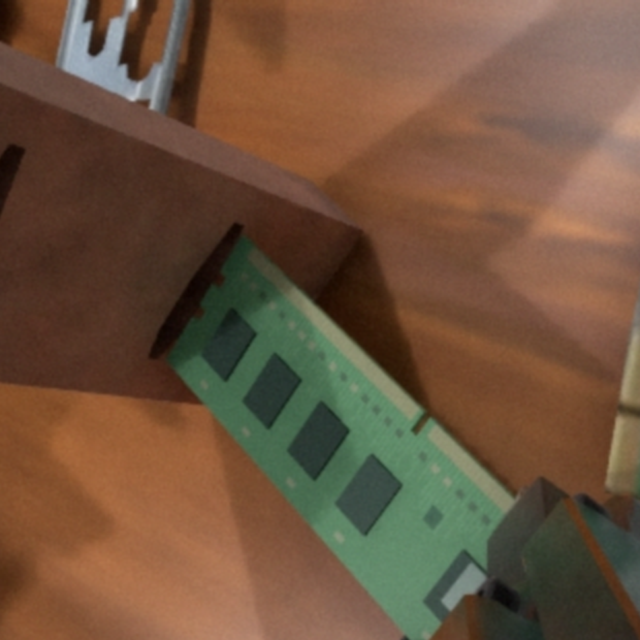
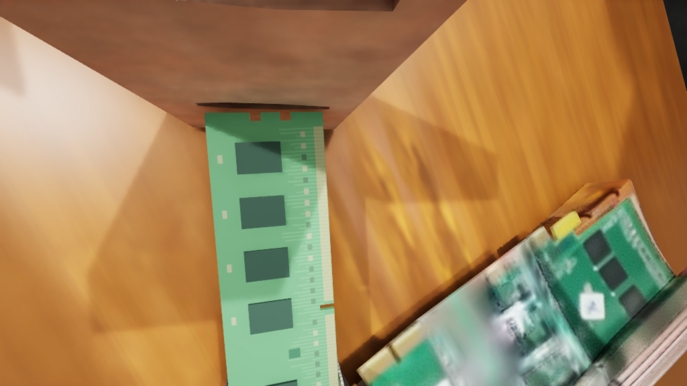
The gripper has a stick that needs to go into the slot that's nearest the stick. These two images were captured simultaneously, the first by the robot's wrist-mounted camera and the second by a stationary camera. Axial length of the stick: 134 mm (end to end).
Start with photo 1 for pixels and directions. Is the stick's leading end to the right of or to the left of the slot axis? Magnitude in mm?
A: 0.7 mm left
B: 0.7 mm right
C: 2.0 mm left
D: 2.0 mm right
B

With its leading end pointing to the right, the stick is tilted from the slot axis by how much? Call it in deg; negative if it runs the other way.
-1

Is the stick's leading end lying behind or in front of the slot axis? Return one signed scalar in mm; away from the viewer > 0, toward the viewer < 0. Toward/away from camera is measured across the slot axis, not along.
1.9

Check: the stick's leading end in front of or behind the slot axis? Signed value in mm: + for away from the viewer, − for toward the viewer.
1.9

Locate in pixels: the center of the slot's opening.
(195, 293)

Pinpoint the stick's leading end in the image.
(204, 298)

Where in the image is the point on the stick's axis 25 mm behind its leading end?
(277, 377)

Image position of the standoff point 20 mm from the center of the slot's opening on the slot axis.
(250, 357)

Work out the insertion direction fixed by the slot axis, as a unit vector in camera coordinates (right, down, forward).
[-0.62, -0.65, 0.44]

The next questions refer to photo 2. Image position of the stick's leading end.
(265, 112)

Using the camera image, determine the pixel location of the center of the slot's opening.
(266, 106)

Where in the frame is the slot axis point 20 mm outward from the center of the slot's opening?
(268, 184)

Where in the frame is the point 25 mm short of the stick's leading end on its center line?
(271, 205)

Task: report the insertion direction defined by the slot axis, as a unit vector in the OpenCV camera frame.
[-0.02, -1.00, -0.05]

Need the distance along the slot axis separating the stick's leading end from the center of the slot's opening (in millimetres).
1.0

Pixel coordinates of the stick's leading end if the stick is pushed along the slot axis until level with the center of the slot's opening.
(265, 108)

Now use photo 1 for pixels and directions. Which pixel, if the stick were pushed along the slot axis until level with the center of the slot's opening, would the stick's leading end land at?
(202, 295)

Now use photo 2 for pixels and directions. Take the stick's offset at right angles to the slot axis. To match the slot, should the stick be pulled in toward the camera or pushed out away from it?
Pulled in

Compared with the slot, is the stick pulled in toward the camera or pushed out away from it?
Pushed out
